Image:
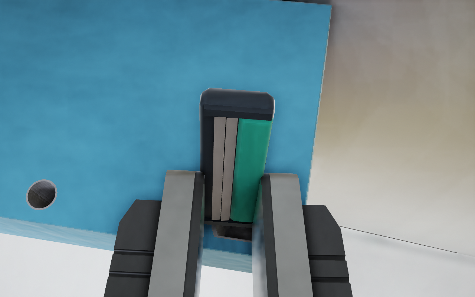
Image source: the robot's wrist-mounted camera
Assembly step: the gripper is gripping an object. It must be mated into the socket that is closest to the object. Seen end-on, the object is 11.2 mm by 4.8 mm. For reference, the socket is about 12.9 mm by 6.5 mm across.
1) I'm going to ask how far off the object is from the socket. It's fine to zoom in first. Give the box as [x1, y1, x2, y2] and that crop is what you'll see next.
[140, 80, 310, 250]
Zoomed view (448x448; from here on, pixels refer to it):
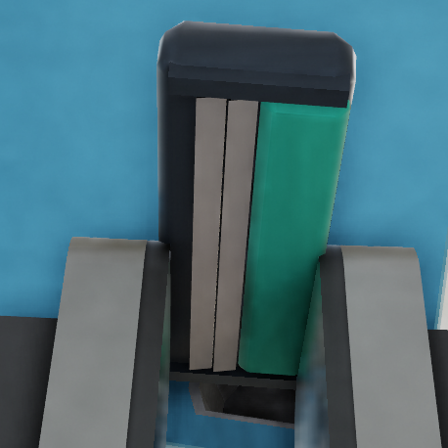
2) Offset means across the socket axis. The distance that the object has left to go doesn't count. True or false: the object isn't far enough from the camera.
False
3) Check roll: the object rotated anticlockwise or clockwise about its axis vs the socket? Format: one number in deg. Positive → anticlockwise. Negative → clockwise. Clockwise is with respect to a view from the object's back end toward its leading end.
6.7
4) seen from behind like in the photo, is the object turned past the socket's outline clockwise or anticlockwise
anticlockwise
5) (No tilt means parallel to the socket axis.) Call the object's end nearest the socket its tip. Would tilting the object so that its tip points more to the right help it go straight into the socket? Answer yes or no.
yes
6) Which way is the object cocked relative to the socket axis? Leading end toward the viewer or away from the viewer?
Toward
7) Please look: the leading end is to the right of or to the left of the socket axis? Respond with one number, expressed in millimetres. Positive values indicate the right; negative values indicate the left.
-2.9
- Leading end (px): (232,359)
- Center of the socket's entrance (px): (279,381)
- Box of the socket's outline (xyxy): [198, 336, 360, 431]
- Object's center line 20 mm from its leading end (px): (243,224)
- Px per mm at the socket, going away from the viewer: 12.0
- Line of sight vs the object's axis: 26.6 degrees
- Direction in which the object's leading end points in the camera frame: [-0.05, 0.55, 0.83]
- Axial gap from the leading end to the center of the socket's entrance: 5.0 mm
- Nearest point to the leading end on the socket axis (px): (274,365)
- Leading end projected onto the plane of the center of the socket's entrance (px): (239,375)
